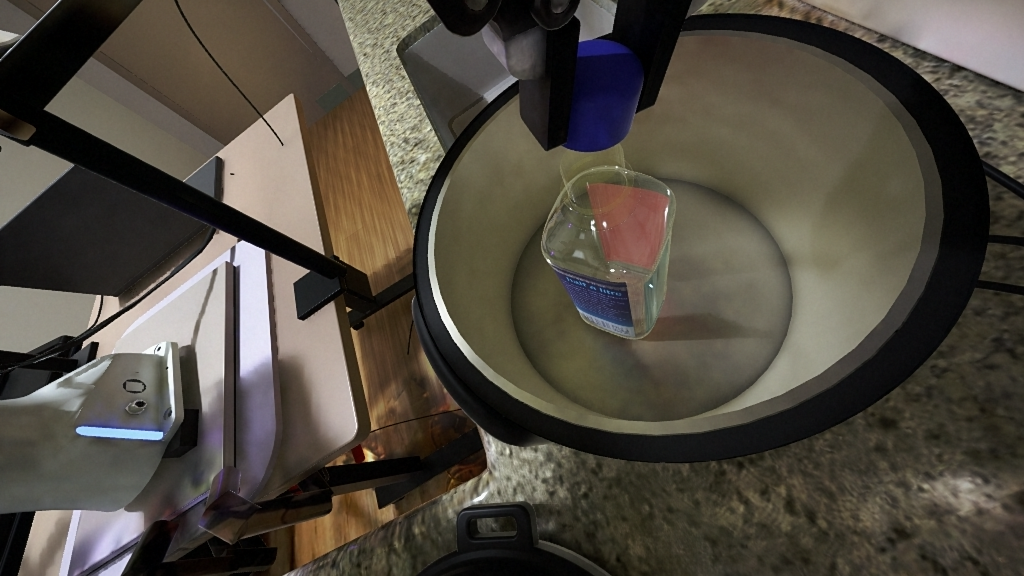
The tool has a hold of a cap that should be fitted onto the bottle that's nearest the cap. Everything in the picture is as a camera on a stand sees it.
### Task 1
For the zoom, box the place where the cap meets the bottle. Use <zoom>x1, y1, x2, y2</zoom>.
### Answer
<zoom>520, 30, 700, 210</zoom>
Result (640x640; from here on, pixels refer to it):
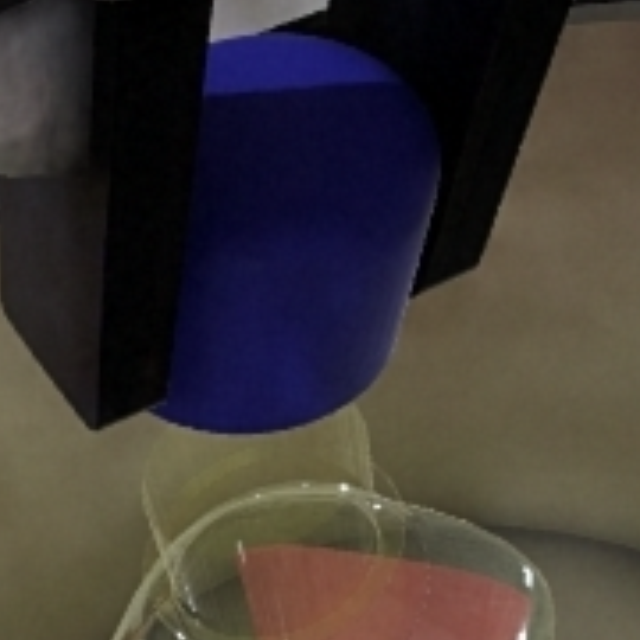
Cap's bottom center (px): (240, 319)
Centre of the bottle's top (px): (251, 464)
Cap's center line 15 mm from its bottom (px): (261, 179)
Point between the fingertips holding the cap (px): (234, 297)
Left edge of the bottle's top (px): (141, 499)
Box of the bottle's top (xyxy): [141, 376, 367, 555]
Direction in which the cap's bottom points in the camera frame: [0.09, 0.37, 0.92]
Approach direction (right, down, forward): [0.36, 0.37, 0.85]
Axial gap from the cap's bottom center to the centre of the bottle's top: 16 mm
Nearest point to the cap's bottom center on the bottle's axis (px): (225, 352)
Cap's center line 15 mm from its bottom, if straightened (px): (213, 186)
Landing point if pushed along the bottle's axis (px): (263, 434)
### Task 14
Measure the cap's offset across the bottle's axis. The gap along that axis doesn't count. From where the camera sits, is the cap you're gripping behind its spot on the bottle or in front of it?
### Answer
Behind
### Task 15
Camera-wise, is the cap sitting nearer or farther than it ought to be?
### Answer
farther
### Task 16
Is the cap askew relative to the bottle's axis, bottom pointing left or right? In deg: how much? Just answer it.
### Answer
16° left
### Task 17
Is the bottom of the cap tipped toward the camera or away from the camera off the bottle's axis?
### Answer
Away
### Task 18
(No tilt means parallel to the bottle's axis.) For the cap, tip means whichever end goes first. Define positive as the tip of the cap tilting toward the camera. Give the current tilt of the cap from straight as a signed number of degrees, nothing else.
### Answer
-3
